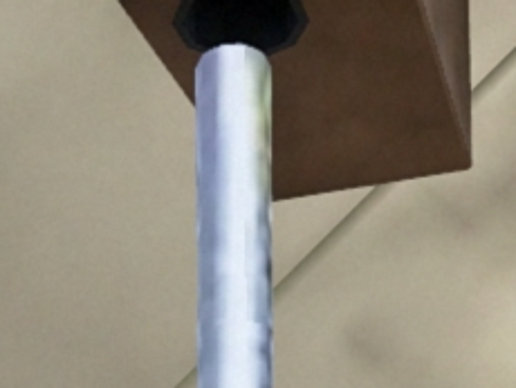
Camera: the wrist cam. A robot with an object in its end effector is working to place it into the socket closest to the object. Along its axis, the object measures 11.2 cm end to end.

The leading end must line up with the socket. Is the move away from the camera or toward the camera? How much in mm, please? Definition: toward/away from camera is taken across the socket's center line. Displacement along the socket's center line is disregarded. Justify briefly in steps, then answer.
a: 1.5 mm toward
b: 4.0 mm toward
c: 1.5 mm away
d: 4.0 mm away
Leading end at [232, 61], socket at [240, 22]
Gap along the axis ≈ 2.4 mm
Pushed straight in, it lands at [232, 33]
Its miss has a component of 11.2 px away from the camera
Scale that way ≈ 7.3 px/mm
Offset = 11.2 / 7.3 = 1.5 mm
So: a
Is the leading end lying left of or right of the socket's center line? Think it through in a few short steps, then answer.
Leading end at [232, 61], socket at [240, 22]
Gap along the axis ≈ 2.4 mm
Pushed straight in, it lands at [232, 33]
Its miss has a component of 7.8 px left
Scale that way ≈ 12.2 px/mm
Offset = 7.8 / 12.2 = 0.6 mm
So: Left
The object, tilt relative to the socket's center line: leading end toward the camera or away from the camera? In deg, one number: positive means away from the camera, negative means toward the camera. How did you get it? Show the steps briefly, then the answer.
If it were straight, the object would be seen about 59° from end-on
It's seen about 61° from end-on
Its tail end leans 61 - 59 = 2° away from the camera, so its leading end points toward the camera
So: -2
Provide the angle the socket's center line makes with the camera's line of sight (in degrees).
58
